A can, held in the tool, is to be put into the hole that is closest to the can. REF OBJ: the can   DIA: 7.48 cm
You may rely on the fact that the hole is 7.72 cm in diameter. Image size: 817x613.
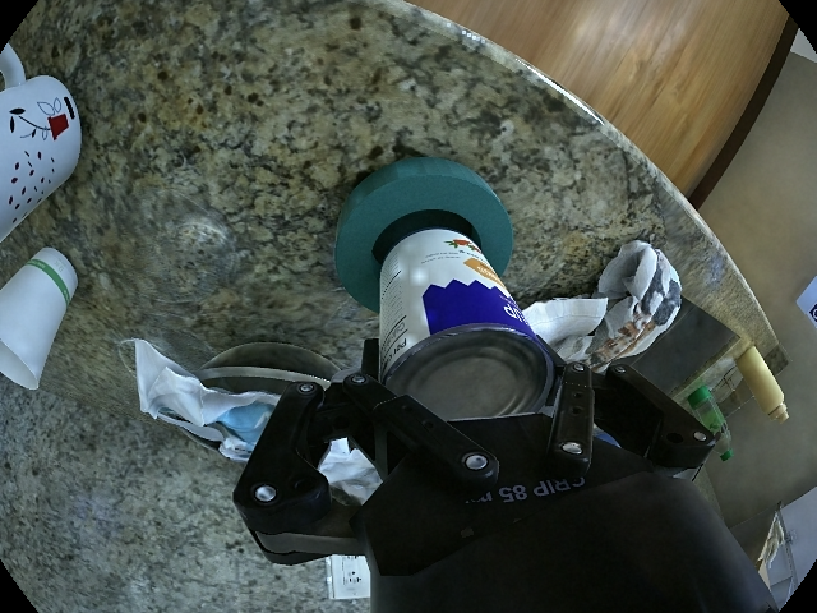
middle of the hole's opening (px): [427, 258]
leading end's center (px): [434, 278]
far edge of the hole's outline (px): [438, 296]
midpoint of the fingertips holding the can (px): [451, 346]
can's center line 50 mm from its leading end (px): [446, 319]
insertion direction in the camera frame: [-0.13, -0.71, 0.69]
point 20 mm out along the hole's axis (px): [432, 277]
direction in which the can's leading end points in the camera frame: [-0.07, -0.52, 0.85]
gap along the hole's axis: 10 mm
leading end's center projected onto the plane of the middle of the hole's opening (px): [431, 269]
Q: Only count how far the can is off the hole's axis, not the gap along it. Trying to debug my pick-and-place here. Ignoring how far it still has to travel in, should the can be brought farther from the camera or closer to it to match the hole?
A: Closer
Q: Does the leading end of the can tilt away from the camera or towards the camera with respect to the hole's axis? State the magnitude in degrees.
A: away, 15°
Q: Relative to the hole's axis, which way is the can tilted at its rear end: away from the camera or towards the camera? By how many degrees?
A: towards, 15°
